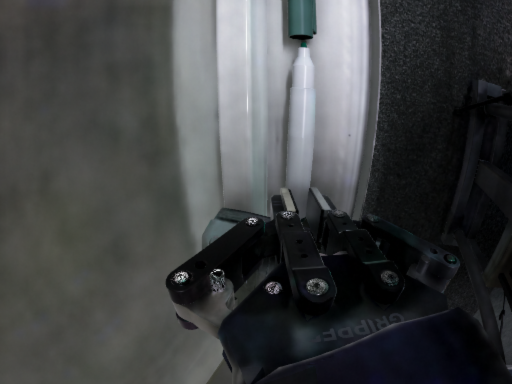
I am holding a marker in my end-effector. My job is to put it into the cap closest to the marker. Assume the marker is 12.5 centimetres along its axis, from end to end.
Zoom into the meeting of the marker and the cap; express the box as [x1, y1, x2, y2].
[250, 0, 350, 100]
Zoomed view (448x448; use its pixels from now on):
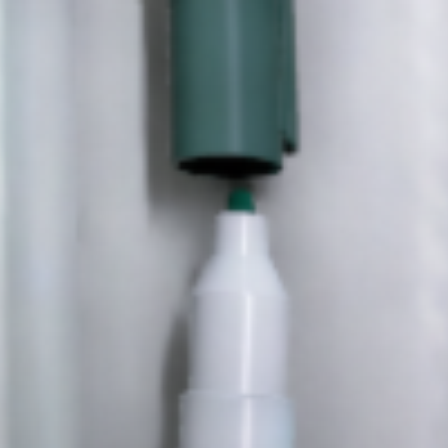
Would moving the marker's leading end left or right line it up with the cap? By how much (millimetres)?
2 mm left
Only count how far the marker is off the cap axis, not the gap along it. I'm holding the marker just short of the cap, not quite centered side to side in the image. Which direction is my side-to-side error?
Rightward.
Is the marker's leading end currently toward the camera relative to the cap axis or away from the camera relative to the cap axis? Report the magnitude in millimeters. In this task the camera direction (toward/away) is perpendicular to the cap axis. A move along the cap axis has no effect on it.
Unclear from this view: probably between 4 mm toward and 8 mm away. I'd look again from closer, or from another side.
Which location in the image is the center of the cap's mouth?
x=226, y=166
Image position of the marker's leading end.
x=240, y=189
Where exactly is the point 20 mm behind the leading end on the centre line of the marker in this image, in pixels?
x=239, y=326
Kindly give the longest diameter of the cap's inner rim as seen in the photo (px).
100
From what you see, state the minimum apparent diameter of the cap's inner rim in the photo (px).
22
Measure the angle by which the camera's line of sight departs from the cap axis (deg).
77
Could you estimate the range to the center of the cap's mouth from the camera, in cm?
15.5 cm
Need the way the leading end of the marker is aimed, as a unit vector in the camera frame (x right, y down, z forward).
[0.00, -0.91, -0.41]
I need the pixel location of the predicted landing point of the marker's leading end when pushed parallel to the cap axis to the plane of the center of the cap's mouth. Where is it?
x=240, y=165
